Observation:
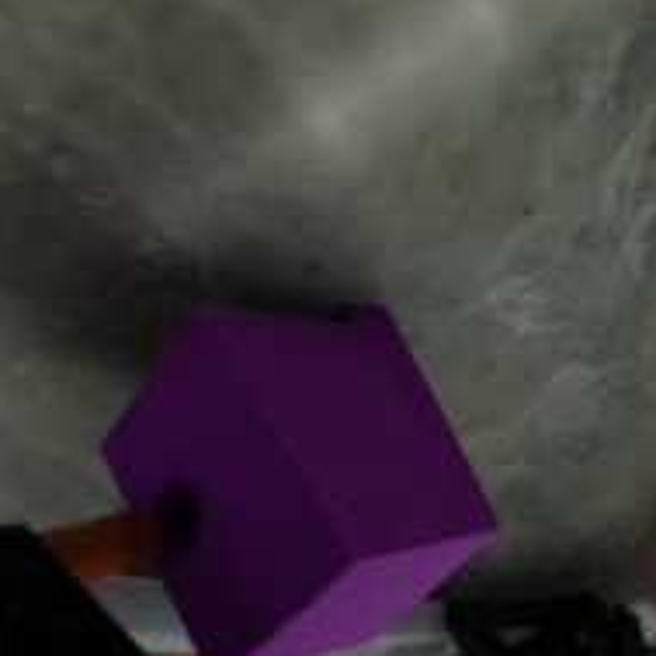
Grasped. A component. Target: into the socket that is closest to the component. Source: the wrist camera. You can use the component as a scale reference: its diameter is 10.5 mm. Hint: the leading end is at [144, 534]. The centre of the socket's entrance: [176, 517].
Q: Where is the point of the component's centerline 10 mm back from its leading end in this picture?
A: [101, 546]

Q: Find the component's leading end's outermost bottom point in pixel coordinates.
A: [149, 562]

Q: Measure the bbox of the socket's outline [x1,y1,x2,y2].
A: [153, 480, 202, 554]

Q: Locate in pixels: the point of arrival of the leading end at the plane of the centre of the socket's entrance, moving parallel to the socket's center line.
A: [153, 533]

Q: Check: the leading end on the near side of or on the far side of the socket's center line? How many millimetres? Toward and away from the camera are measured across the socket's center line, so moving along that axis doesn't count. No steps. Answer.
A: 7 mm to the far side

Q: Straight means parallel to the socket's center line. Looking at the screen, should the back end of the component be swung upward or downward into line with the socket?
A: upward
